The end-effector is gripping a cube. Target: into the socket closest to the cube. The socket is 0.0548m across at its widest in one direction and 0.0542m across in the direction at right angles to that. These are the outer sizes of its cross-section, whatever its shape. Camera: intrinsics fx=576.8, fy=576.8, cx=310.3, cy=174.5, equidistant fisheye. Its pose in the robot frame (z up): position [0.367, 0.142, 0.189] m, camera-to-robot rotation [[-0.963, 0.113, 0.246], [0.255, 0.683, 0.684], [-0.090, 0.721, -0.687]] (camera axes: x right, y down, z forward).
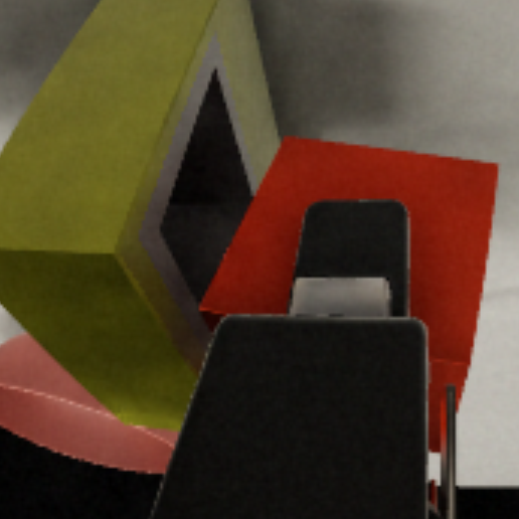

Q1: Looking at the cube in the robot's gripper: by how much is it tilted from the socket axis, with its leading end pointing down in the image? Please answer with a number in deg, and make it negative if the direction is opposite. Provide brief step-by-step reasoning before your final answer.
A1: Leading end at (266,279)
50 mm back along its center line: (458,316)
If it were straight, that would be at (460,279)
The difference has a component of 34.7 px down in the image
At about 4.0 px/mm, that's 34.7 / 4.0 = 8.7 mm
Its tail end leans asin(8.7 / 50) = 10° that way, so its leading end points up in the image
=> -10
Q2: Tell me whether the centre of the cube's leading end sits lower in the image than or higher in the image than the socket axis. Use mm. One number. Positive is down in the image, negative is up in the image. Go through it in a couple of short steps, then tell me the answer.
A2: Leading end at (266,279), socket at (218,213)
Gap along the axis ≈ 11.6 mm
Pushed straight in, it lands at (223,279)
Its miss has a component of 65.1 px down in the image
Scale that way ≈ 3.81 px/mm
Offset = 65.1 / 3.81 = 17.1 mm
=> 17.1
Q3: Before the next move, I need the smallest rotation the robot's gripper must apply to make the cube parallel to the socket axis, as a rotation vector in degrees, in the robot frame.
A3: [-2, -12, 0]
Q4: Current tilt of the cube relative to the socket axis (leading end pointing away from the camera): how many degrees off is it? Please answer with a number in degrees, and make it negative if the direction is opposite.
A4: 7
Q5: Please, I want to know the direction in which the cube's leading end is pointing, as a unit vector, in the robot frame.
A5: [0.97, -0.13, -0.21]
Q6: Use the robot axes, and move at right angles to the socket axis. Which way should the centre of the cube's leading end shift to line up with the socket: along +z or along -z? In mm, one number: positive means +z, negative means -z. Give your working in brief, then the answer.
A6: Move down in the image ≈ -17.1 mm, along [0.08, 0.59, 0.80]
Move farther from the camera ≈ -4.3 mm, along [0.11, 0.79, -0.60]
z: -17.1 × 0.8 + -4.3 × -0.6 = -11.1 mm
=> -11.1
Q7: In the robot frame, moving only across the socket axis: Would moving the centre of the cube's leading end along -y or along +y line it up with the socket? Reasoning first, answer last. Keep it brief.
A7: Move down in the image ≈ -17.1 mm, along [0.08, 0.59, 0.80]
Move farther from the camera ≈ -4.3 mm, along [0.11, 0.79, -0.60]
y: -17.1 × 0.59 + -4.3 × 0.79 = -13.5 mm
=> -y
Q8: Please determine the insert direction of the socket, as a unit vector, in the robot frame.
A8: [0.99, -0.13, 0.00]
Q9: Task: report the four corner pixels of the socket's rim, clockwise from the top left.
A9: (215,65), (255,203), (225,355), (158,230)
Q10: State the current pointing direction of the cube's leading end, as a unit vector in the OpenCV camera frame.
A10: [-0.95, -0.14, 0.29]
